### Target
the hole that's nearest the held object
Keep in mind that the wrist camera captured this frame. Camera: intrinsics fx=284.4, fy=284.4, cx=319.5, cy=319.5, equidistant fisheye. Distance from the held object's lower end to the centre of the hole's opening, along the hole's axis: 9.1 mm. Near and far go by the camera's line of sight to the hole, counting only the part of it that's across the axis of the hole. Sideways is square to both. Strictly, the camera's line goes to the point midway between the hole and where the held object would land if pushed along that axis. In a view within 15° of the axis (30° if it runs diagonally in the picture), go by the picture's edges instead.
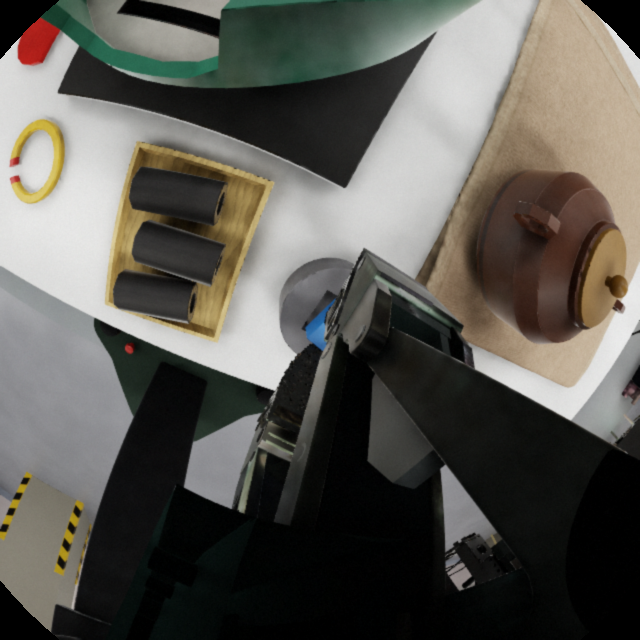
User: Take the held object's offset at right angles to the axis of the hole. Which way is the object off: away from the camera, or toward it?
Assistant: toward

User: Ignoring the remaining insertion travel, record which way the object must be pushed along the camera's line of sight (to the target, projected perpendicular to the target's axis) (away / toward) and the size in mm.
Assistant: Away, 2 mm

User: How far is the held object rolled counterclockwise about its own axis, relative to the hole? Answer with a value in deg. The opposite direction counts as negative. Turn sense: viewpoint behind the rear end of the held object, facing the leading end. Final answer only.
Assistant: -12

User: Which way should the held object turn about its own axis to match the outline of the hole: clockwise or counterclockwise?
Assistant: counterclockwise
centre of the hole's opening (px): [333, 320]
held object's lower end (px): [336, 325]
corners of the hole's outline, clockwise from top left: [327, 290], [366, 312], [339, 347], [301, 328]
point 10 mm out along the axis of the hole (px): [337, 329]
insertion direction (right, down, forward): [-0.14, -0.47, 0.87]
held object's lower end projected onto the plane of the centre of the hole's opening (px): [333, 317]
